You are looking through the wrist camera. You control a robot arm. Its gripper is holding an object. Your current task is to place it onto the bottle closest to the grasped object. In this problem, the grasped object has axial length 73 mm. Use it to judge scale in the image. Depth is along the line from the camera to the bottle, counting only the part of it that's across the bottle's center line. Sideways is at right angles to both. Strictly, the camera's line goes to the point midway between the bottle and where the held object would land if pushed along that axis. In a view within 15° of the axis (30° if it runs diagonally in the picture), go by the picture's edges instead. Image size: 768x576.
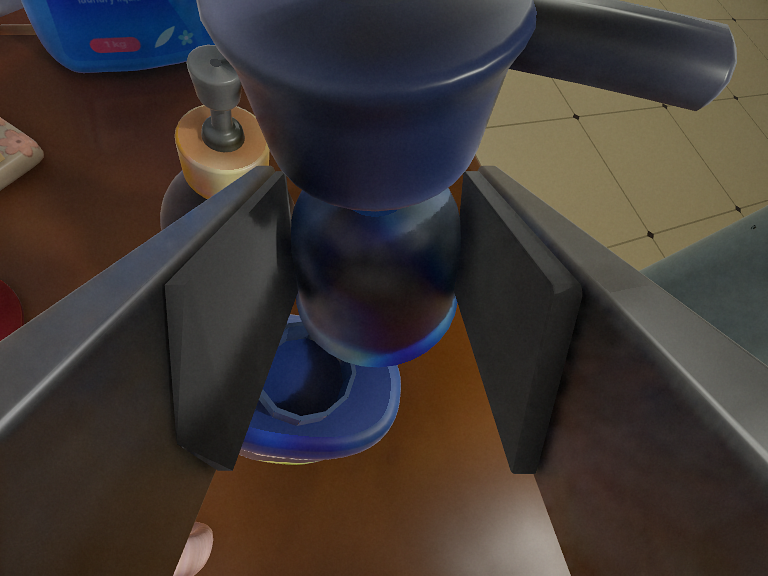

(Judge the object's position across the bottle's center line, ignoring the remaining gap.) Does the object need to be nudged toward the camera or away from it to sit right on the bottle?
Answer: Toward it
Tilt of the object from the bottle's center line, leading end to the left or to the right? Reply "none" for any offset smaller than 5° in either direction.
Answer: right
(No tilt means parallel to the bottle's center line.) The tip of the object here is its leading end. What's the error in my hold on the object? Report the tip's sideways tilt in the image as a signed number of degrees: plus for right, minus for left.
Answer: 14°
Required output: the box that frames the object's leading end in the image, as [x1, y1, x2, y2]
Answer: [296, 220, 458, 367]
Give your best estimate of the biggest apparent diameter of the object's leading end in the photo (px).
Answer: 162
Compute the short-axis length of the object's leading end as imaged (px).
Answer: 146
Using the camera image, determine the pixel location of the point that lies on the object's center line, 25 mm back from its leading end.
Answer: (376, 234)
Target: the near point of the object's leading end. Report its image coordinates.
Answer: (338, 359)
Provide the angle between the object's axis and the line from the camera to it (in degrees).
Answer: 26
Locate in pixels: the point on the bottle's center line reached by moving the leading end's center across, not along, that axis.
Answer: (323, 333)
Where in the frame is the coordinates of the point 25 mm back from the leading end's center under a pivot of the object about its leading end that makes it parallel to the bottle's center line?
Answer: (408, 240)
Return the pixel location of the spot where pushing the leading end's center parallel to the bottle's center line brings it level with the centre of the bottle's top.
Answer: (348, 331)
